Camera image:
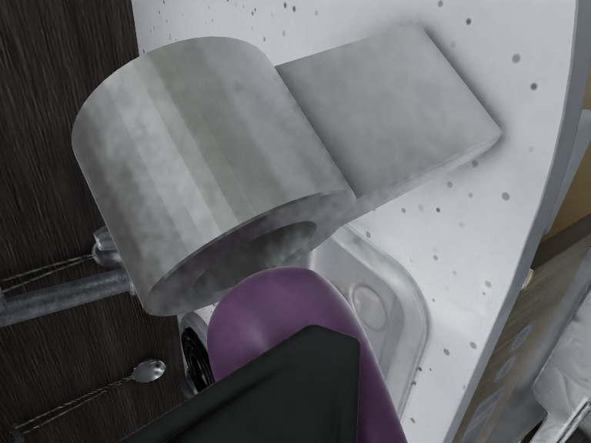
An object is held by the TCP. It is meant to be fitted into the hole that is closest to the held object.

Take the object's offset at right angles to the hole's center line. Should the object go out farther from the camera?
Yes

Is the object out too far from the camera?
No

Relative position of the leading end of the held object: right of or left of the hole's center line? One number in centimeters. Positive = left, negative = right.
0.32

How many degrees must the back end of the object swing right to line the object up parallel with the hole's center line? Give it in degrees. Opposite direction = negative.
2

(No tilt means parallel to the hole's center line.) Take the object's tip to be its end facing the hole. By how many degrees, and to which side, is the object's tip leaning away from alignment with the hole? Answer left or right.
2 degrees, right

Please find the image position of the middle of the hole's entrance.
[257, 259]

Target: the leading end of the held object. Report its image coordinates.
[251, 274]

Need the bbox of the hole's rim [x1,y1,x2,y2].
[193, 221, 316, 294]

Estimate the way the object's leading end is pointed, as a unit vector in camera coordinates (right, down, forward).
[-0.45, -0.85, 0.29]

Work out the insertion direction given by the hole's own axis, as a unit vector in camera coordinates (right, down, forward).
[-0.48, -0.83, 0.27]

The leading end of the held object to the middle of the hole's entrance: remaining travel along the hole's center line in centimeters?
0.54 cm

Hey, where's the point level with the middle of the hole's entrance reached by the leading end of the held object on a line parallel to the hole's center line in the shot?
[242, 257]

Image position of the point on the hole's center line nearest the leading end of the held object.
[265, 275]
